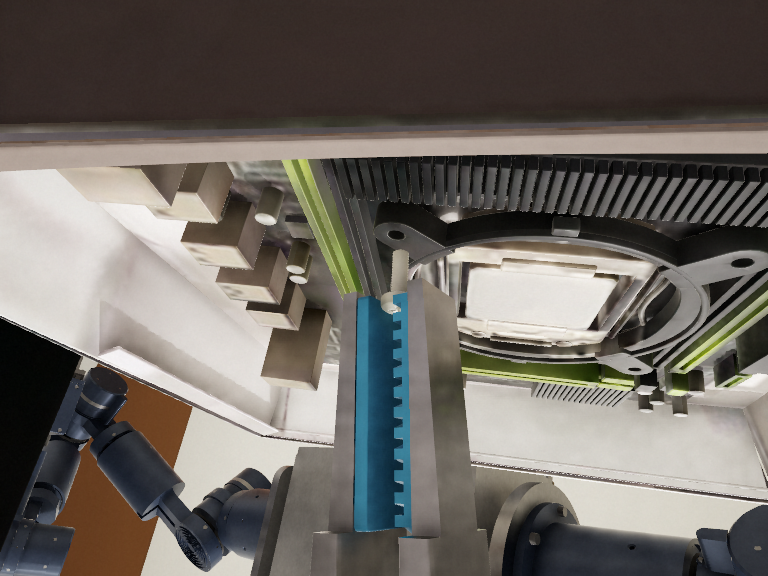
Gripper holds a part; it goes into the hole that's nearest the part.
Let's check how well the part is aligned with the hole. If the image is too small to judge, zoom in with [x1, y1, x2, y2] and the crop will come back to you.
[340, 220, 460, 340]
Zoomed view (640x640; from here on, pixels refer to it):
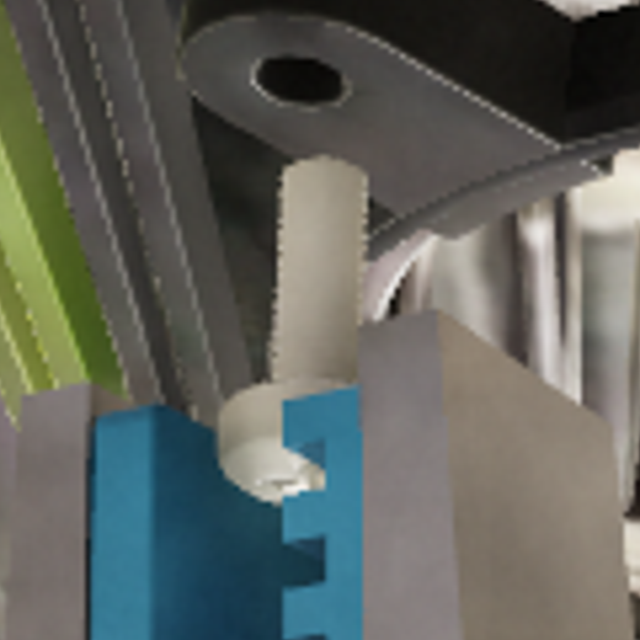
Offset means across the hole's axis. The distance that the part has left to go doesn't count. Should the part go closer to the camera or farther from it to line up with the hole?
Farther
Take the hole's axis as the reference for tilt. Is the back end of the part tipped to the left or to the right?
right
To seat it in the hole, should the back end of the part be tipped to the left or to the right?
left
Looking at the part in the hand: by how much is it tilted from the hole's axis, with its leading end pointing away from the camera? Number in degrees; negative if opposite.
0
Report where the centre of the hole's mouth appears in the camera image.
(299, 82)
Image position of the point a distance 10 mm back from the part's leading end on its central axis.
(317, 372)
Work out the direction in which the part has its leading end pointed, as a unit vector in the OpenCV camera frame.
[0.05, -0.91, 0.42]
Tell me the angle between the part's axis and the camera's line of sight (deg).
62
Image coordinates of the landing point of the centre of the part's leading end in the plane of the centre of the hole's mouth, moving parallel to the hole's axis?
(342, 68)
